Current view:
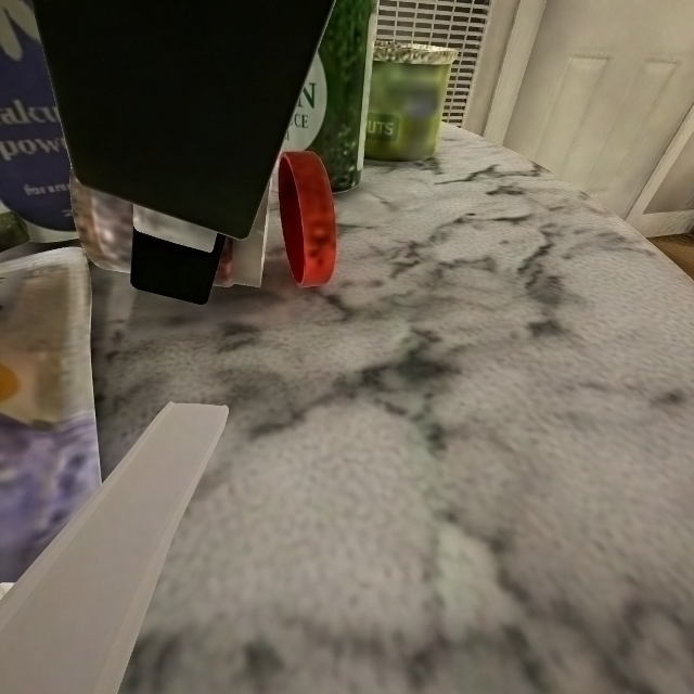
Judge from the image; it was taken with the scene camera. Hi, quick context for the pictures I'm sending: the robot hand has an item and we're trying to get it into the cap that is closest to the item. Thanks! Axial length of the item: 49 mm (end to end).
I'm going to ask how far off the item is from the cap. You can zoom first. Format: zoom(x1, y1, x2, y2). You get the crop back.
zoom(40, 60, 350, 370)
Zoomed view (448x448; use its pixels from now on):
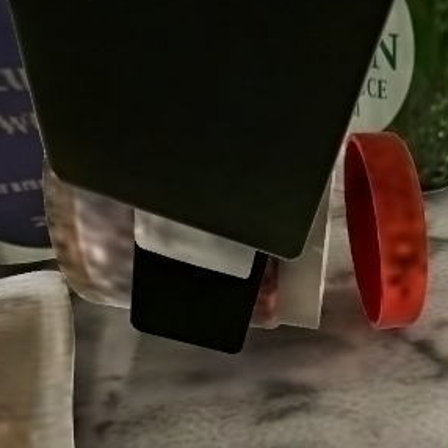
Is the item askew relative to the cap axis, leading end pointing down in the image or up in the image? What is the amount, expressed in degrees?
down, 15°
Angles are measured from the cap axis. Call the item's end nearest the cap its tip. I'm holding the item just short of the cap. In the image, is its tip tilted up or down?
Down
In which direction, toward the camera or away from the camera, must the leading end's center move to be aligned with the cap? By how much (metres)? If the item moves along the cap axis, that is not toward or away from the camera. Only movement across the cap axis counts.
Unclear from this view: somewhere between 0.007 m toward and 0.003 m away. A closer look or another angle would help.
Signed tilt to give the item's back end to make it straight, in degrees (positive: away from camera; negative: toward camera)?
-7°
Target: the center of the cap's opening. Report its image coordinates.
[361, 237]
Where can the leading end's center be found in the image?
[327, 243]
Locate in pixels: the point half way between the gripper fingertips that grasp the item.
[210, 272]
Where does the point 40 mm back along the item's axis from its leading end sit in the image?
[139, 209]
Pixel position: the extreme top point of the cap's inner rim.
[349, 141]
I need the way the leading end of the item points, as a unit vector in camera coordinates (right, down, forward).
[0.97, 0.11, 0.23]
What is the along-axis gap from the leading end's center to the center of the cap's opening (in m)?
0.008 m
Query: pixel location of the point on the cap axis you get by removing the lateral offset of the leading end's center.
[326, 240]
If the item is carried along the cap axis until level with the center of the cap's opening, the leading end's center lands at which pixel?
[362, 240]
